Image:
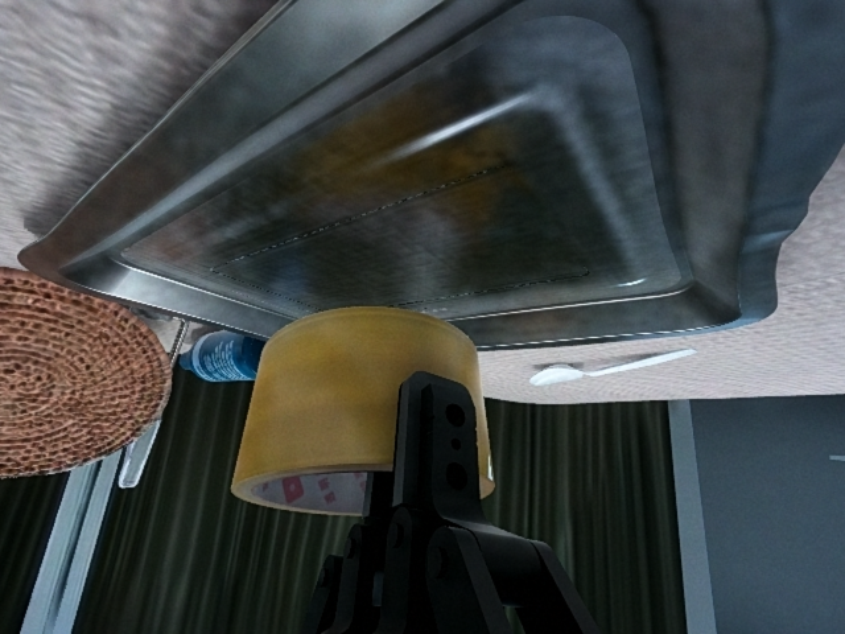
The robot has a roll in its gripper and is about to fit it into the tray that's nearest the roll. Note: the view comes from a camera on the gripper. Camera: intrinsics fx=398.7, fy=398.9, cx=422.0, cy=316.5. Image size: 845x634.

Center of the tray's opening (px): [378, 300]
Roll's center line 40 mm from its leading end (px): [367, 462]
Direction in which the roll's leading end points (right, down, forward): [-0.03, -0.82, 0.57]
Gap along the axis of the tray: 25 mm
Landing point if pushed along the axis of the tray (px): [377, 313]
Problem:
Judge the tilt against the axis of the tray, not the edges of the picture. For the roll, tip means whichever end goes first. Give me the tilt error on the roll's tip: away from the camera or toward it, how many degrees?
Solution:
Away from the camera, 19°
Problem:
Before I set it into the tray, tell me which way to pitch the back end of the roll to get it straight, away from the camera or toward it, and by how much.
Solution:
Away from the camera by 19°
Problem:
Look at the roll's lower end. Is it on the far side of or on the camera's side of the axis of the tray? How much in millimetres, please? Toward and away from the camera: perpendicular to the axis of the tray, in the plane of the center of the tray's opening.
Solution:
Far side, 19 mm
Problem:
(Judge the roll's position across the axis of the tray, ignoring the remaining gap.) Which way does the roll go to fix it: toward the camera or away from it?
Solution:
Toward the camera, 19 mm.
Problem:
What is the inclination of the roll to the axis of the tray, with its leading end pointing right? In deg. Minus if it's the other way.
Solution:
-3
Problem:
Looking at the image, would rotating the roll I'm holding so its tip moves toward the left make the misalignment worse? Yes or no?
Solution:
Yes
